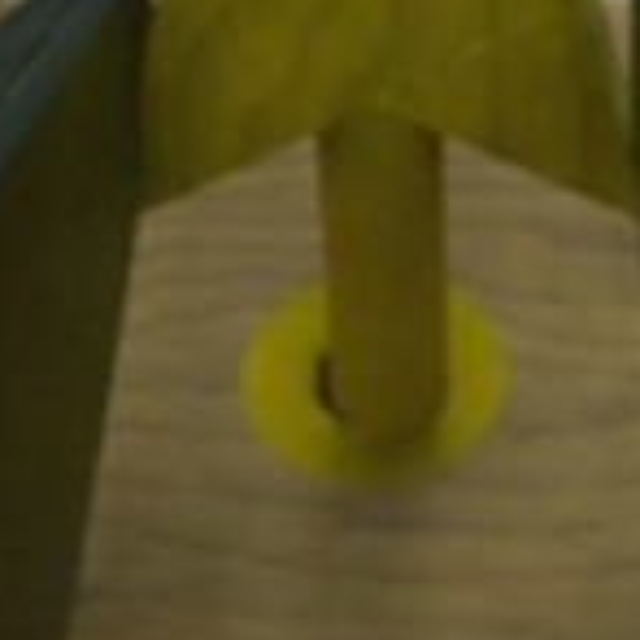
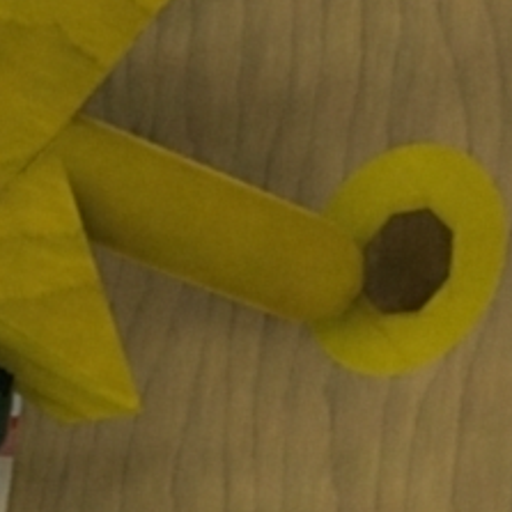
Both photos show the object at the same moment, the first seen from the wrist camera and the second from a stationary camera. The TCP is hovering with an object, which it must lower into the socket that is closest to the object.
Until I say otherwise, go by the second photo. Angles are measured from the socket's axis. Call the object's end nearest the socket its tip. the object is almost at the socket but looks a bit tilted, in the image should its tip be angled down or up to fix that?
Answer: its tip should be angled down.

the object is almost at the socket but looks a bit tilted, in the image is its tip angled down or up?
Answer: its tip is angled up.

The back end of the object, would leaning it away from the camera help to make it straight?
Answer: No

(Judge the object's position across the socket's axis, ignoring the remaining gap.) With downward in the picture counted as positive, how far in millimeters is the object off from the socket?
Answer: +5 mm

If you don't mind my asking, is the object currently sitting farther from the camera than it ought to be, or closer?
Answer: farther
